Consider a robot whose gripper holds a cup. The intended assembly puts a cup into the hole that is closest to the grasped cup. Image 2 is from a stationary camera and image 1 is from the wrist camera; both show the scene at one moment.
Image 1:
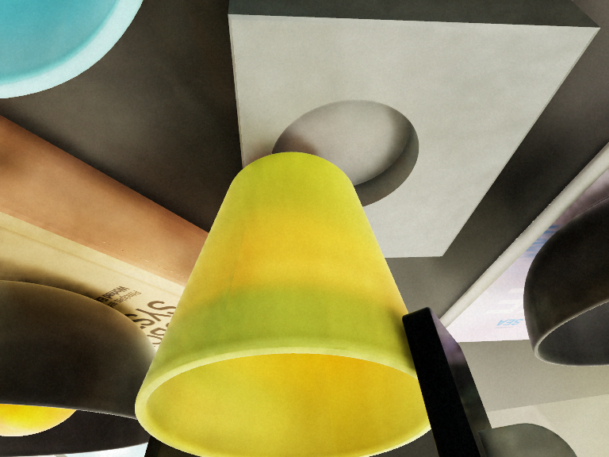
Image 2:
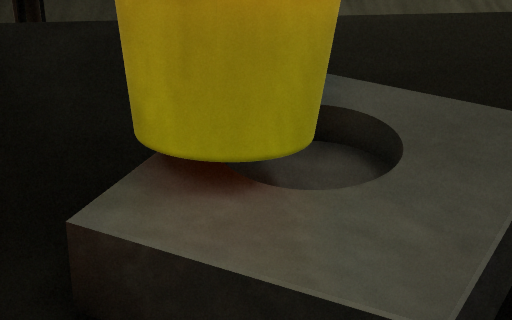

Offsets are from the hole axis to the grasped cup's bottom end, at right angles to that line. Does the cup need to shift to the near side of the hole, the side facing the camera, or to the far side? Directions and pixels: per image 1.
near

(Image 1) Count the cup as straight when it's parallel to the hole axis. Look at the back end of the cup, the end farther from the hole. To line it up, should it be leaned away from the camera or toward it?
Away

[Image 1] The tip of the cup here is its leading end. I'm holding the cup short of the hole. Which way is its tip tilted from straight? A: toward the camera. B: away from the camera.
B

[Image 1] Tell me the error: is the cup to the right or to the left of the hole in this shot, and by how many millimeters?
To the left, 23 millimeters
